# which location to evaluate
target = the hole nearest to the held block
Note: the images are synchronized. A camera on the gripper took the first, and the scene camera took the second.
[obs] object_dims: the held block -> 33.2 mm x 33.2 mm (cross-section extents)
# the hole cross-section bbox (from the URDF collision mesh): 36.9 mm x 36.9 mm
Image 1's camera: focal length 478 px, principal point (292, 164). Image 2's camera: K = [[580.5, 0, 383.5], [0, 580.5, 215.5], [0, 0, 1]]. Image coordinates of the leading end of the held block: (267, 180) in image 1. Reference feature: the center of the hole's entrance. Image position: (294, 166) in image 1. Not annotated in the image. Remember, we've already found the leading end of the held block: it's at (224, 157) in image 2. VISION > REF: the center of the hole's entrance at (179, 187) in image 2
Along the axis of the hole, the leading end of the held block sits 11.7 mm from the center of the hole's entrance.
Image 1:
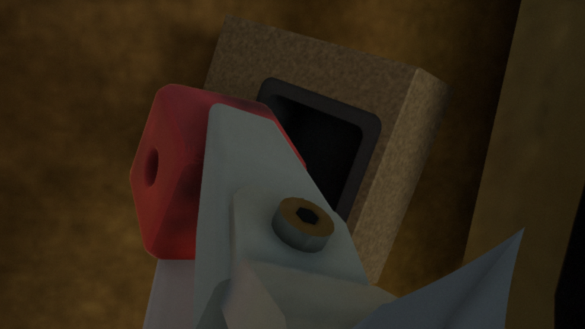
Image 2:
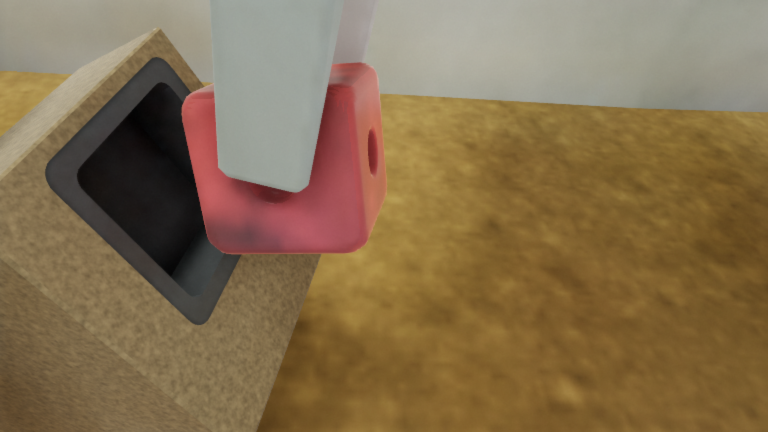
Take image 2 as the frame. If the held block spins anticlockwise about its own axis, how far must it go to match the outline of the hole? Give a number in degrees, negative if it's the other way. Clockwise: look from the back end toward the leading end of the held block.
18.5
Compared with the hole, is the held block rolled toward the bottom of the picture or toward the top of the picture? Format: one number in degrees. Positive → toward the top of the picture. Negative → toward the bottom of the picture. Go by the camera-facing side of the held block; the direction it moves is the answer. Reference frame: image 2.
18.5
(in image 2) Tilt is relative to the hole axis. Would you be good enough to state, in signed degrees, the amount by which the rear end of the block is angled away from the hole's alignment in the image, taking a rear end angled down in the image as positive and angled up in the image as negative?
+16.4°
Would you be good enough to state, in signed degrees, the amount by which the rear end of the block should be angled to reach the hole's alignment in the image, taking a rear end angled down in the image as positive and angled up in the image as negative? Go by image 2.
-16.4°
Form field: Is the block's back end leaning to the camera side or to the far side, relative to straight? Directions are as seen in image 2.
The back end leans 13.1° to the far side.
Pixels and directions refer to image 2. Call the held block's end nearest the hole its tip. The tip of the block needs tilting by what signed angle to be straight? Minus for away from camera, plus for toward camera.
-13.1°
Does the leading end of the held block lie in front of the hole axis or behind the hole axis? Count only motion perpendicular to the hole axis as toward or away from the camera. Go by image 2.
behind
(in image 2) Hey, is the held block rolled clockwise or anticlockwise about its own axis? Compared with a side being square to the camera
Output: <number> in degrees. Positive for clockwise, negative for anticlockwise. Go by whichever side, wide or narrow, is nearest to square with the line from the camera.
-16.3
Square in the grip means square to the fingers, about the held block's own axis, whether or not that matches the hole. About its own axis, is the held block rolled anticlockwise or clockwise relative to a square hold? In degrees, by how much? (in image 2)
clockwise, 2.4°
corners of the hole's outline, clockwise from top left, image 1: (270, 91), (366, 128), (320, 249), (234, 198)
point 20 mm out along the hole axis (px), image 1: (250, 162)
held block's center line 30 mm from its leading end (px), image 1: (163, 168)
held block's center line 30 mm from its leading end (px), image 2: (358, 152)
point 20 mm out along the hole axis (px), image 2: (248, 163)
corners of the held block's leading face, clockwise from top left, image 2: (172, 98), (238, 70), (261, 199), (207, 256)
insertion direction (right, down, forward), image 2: [-0.87, 0.23, 0.44]
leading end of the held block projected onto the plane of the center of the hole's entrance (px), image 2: (185, 171)
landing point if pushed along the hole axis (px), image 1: (291, 182)
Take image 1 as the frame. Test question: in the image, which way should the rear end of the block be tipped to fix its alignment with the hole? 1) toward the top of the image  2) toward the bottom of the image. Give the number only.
2
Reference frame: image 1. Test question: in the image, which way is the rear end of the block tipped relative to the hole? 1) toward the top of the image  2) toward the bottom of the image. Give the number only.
1
